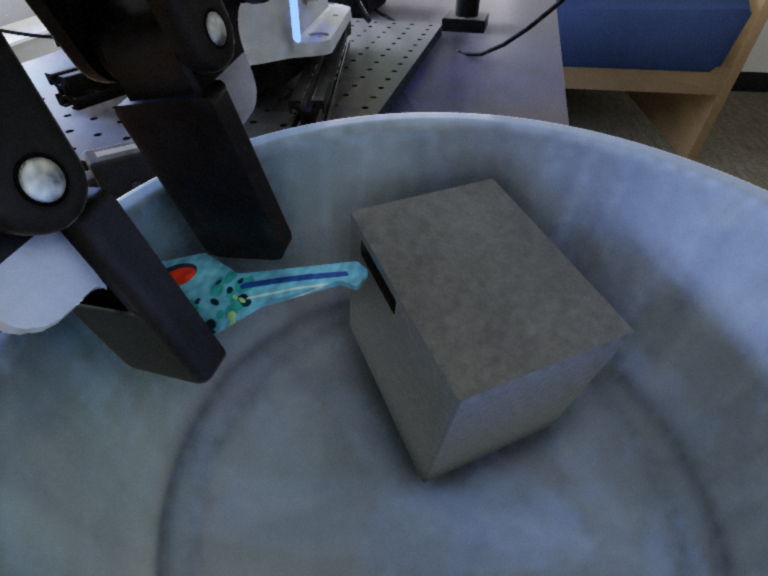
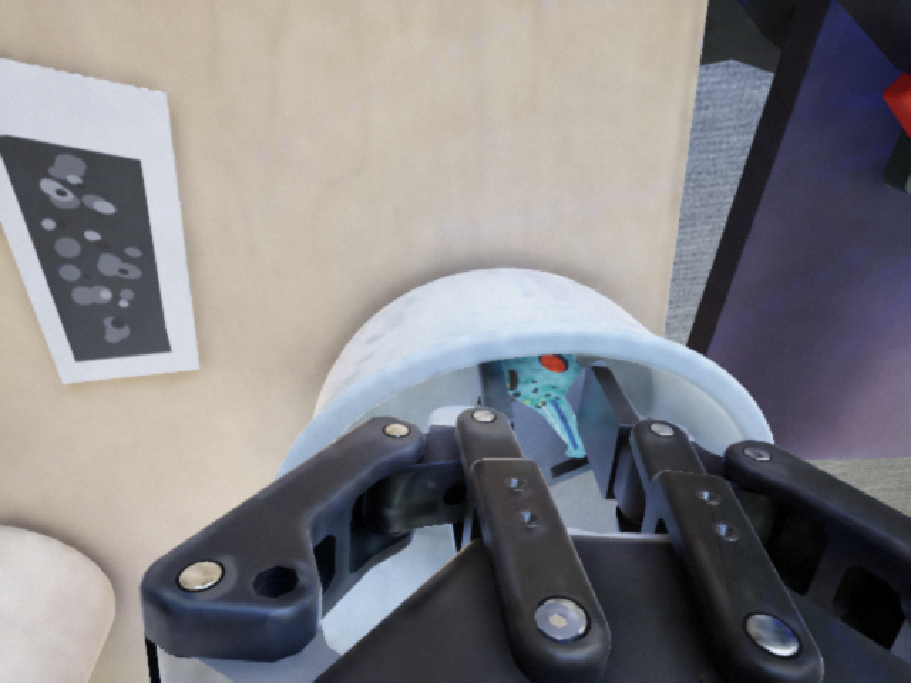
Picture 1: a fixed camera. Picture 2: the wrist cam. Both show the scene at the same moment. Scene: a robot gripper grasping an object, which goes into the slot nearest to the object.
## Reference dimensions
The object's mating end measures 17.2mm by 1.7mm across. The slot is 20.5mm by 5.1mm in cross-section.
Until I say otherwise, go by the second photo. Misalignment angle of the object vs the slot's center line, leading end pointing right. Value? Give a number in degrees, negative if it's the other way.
-5.9

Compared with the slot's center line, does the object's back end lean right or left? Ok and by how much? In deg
5.9 degrees right

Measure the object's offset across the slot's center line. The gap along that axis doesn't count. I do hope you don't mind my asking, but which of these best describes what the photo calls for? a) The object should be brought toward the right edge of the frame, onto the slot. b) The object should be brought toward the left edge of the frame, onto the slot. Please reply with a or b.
b

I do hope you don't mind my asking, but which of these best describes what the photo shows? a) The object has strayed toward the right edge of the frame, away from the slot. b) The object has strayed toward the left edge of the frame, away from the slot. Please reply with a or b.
a

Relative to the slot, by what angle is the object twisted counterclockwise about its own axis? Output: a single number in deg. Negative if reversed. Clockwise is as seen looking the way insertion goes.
-1.0

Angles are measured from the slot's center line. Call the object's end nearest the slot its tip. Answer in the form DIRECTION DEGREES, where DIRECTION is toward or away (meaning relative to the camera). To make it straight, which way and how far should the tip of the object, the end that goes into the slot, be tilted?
toward 3.6

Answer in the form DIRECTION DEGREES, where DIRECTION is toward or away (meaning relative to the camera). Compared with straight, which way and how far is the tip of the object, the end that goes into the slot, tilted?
away 3.6
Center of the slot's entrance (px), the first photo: [377, 275]
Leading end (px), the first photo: [367, 271]
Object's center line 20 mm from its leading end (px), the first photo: [282, 285]
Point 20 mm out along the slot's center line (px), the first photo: [293, 299]
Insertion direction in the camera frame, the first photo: [0.91, -0.27, 0.30]
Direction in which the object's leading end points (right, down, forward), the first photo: [0.95, -0.17, 0.25]
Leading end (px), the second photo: [582, 456]
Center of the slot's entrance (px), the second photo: [578, 461]
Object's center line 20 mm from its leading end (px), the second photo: [560, 417]
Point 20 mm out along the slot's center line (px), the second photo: [549, 425]
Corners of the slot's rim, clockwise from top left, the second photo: [550, 467], [605, 444], [608, 455], [552, 479]
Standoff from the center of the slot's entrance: 1.4 mm
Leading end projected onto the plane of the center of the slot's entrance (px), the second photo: [584, 458]
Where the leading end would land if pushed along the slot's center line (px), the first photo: [373, 269]

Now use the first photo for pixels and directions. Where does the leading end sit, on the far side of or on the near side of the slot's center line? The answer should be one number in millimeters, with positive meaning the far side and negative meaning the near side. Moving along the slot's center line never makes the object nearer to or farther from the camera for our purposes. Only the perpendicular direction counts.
+1.7
